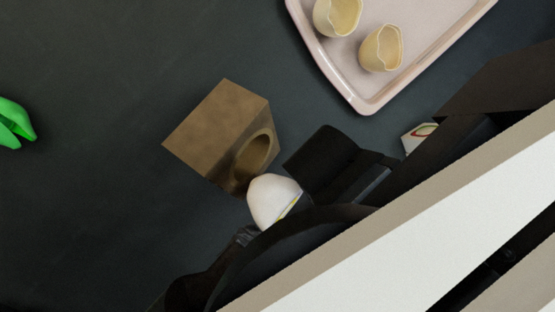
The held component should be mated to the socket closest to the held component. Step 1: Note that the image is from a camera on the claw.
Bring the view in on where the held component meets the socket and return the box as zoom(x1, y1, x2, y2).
zoom(200, 120, 320, 240)
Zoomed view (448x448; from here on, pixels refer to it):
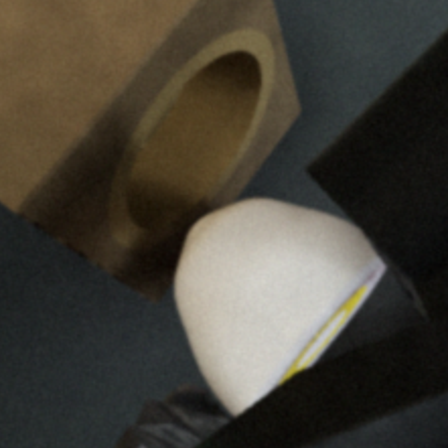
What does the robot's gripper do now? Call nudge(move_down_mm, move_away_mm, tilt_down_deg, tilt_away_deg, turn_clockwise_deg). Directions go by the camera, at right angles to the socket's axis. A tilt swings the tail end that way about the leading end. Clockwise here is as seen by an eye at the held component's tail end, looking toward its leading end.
nudge(-13.4, 0.6, -7, -3, 0)
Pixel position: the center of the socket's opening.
[199, 142]
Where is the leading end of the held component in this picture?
[195, 225]
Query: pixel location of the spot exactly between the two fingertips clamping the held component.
[300, 313]
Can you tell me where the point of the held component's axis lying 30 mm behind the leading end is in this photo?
[315, 333]
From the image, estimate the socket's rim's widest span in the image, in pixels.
207 px
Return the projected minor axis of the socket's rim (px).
85 px
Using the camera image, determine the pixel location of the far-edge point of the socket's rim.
[227, 166]
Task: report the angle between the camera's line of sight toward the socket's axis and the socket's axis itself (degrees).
66°
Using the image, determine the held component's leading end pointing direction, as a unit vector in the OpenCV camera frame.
[-0.74, -0.61, 0.28]
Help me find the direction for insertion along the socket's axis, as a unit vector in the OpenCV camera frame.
[-0.81, -0.50, 0.32]
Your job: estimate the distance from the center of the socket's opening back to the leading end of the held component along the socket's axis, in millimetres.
9.3 mm
